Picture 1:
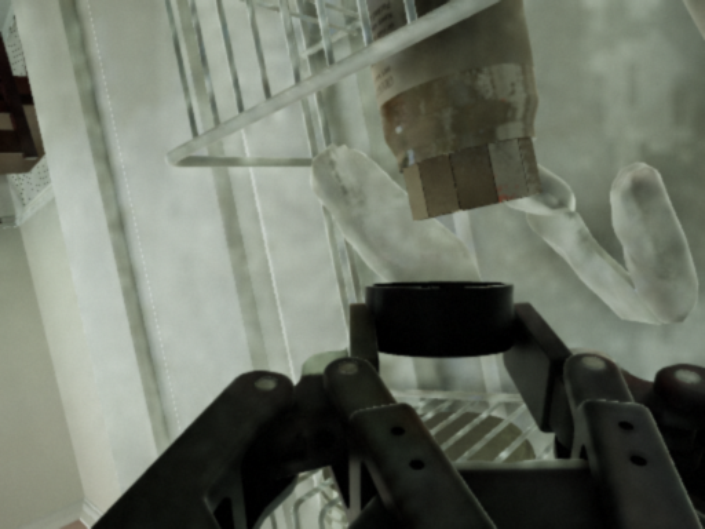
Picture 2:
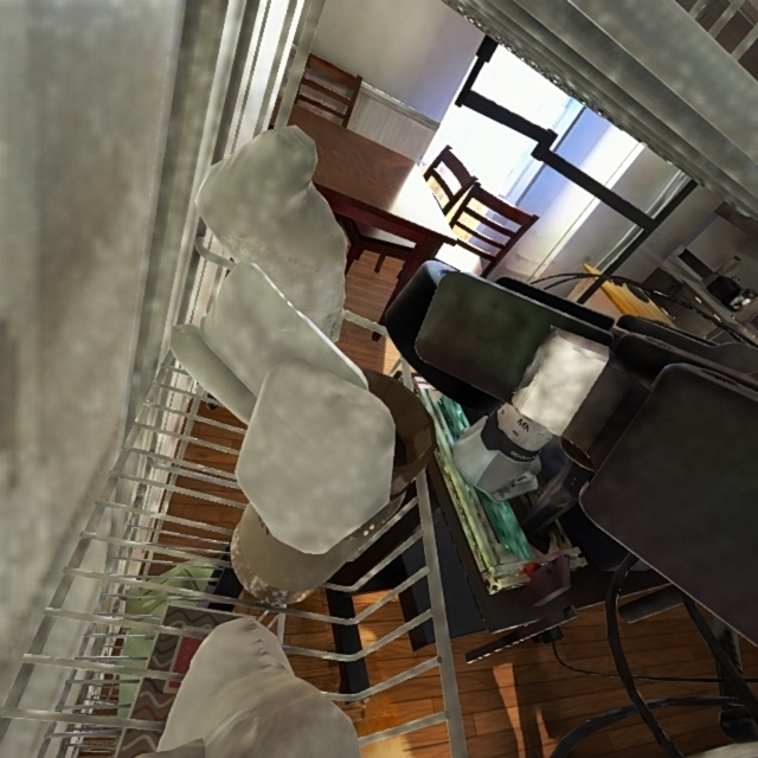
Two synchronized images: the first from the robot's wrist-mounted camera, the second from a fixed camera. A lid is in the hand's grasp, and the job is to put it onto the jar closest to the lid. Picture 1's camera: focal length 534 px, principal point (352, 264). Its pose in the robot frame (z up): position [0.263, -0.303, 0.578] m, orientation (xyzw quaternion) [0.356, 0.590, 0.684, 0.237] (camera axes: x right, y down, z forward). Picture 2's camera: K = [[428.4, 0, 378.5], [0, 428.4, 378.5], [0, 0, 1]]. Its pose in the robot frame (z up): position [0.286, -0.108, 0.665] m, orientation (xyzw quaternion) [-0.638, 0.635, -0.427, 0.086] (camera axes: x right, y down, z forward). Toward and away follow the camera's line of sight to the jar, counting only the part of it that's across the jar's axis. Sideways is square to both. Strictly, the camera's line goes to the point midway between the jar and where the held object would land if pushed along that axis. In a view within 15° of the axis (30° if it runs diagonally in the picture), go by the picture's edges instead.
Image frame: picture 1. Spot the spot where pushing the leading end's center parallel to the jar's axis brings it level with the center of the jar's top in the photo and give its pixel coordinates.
(424, 219)
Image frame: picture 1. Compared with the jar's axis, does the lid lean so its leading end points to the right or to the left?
Right
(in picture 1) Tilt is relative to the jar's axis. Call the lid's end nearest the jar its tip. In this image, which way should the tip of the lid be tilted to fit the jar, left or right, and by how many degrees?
Left, 10 degrees
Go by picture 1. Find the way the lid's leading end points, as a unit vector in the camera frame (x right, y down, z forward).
[-0.02, -1.00, -0.01]
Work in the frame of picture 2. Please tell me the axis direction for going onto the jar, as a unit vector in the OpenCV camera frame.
[-0.44, 0.65, 0.62]
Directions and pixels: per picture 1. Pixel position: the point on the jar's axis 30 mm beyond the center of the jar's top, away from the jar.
(495, 303)
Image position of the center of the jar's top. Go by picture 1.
(476, 208)
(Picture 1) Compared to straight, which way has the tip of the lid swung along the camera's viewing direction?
Away from the camera
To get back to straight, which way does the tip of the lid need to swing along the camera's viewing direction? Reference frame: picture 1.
Toward the camera
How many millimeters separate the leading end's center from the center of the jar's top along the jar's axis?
20.3 mm
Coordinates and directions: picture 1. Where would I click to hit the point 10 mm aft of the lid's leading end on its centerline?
(438, 317)
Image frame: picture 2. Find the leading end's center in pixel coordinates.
(443, 356)
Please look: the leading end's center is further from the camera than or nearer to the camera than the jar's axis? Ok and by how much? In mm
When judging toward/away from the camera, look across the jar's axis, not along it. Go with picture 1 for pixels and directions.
3.8 mm nearer
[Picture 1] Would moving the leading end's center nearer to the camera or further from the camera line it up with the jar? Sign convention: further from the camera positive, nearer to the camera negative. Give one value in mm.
3.8
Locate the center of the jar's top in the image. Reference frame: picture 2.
(382, 416)
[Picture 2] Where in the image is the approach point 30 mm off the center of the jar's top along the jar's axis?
(433, 347)
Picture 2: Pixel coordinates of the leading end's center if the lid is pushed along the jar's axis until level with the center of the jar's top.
(411, 398)
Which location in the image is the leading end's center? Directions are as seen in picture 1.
(437, 284)
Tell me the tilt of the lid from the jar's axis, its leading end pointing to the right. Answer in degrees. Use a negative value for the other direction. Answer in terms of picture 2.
-5
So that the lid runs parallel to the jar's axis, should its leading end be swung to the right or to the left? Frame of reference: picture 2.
Right
